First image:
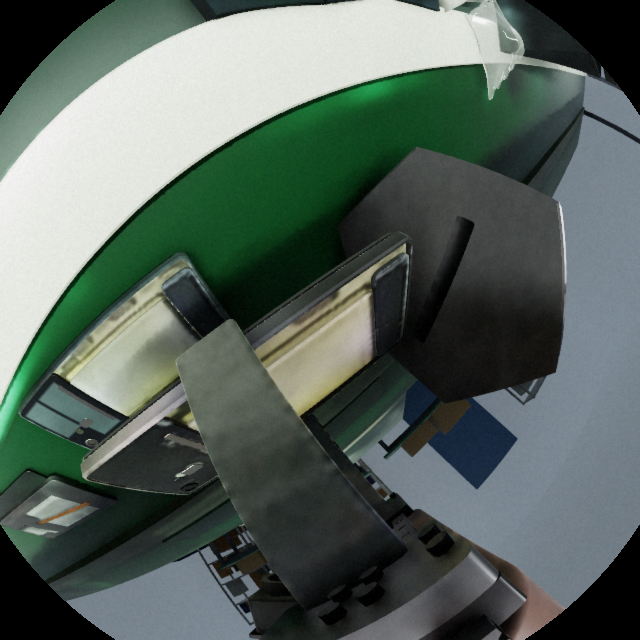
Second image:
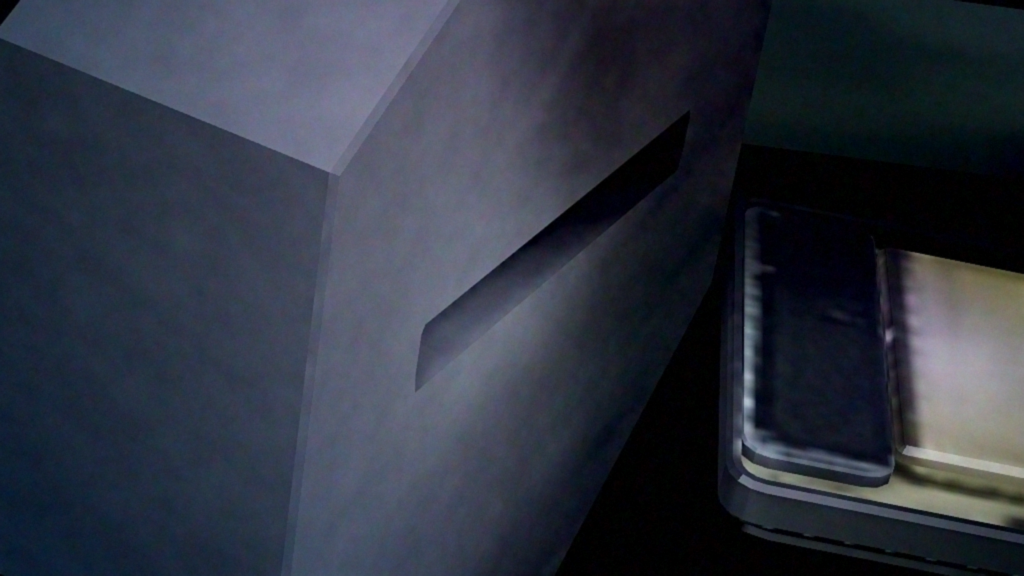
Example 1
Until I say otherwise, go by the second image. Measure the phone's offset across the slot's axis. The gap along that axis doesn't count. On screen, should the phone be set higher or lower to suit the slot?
higher
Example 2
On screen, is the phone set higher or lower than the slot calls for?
lower
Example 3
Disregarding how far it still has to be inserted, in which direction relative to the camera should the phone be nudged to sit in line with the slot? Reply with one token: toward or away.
toward
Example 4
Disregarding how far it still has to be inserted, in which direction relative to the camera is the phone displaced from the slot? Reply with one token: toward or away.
away
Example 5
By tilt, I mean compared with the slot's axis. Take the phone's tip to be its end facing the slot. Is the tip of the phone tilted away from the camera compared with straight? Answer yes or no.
no
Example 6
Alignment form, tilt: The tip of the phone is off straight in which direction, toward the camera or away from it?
The tip is off straight by 22° toward the camera.
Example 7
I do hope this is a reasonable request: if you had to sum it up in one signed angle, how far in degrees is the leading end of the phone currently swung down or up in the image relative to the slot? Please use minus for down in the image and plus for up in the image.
-11°
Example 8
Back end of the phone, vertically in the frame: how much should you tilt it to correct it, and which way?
11°, down
